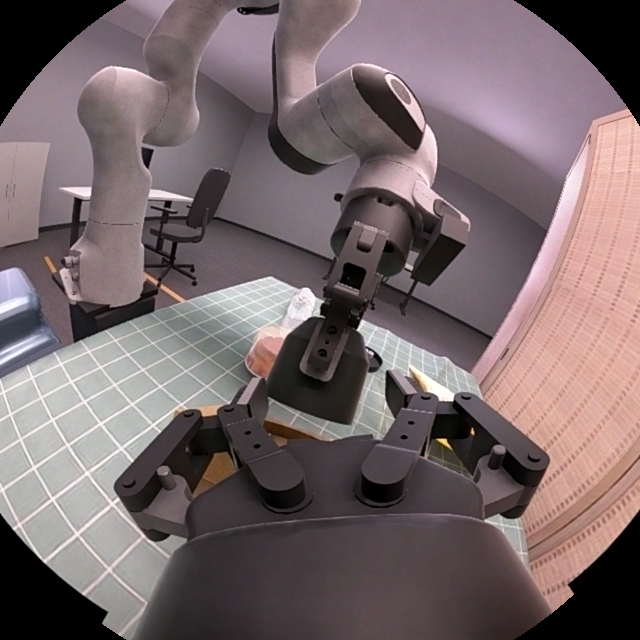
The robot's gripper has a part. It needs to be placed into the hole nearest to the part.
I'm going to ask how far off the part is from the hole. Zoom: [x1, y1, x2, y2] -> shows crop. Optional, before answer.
[180, 360, 390, 570]
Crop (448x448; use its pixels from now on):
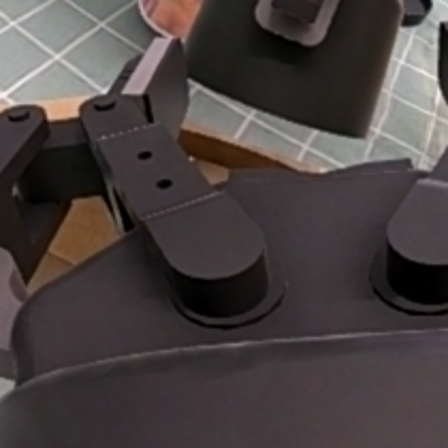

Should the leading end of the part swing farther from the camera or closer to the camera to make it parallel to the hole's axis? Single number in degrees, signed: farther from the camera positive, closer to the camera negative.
0

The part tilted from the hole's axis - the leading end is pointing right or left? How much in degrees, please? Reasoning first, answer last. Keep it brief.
Leading end at (269, 102)
20 mm back along its center line: (288, 53)
If it were straight, that would be at (287, 52)
The difference has a component of 1.2 px right
At about 2.68 px/mm, that's 1.2 / 2.68 = 0.4 mm
Its rear end leans asin(0.4 / 20) = 1° that way, so its leading end points left
Answer: 1° left

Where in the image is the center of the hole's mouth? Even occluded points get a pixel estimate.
(232, 163)

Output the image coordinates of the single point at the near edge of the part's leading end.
(267, 113)

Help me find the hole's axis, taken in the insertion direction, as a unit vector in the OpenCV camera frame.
[-0.33, 0.91, -0.25]

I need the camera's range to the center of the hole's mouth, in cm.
20.5 cm

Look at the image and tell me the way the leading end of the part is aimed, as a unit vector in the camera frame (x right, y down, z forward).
[-0.35, 0.91, -0.24]

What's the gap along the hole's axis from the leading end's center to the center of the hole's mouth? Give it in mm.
25.3 mm

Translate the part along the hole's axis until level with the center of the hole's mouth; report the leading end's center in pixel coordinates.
(247, 164)

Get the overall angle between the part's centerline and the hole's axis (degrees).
1
